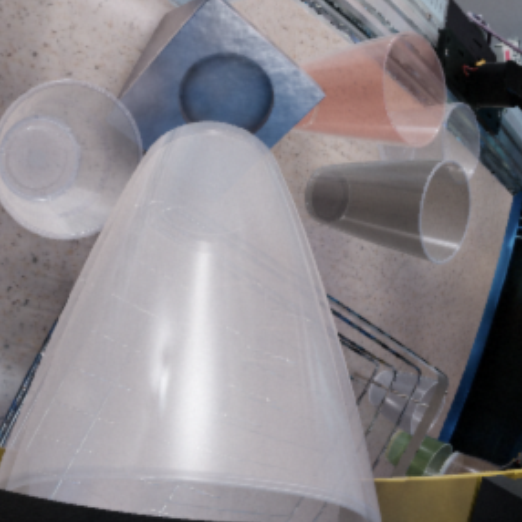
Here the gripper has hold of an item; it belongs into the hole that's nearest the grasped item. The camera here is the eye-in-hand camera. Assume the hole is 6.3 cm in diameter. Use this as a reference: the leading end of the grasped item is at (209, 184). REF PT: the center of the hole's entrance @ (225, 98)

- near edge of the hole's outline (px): (226, 52)
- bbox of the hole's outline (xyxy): [177, 52, 273, 142]
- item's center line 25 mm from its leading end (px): (206, 221)
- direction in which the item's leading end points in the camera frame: [0.05, -0.62, 0.78]
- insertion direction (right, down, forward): [0.04, -0.57, 0.82]
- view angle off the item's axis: 33 degrees
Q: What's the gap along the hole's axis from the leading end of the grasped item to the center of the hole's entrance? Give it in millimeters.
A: Unclear at this size: probably 107 to 140 mm. A closer look would help.
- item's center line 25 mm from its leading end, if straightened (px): (207, 217)
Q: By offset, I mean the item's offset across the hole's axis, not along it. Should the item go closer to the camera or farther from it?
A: Farther
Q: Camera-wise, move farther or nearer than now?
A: Farther
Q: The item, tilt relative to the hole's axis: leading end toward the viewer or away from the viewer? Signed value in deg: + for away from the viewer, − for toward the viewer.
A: -4
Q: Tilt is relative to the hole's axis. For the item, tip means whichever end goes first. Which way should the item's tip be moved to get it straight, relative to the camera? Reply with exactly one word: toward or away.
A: away
